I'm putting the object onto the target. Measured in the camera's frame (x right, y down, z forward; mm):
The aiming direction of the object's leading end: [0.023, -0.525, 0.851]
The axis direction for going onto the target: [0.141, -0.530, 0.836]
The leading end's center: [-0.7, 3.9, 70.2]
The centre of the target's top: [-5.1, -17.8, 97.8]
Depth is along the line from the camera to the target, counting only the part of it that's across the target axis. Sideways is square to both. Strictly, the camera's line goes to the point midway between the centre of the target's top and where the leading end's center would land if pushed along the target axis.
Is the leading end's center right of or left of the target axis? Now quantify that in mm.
10 mm right

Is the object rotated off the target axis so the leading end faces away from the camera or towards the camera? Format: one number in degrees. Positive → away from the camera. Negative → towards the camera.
2.9

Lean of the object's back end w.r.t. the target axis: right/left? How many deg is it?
6.2 degrees right
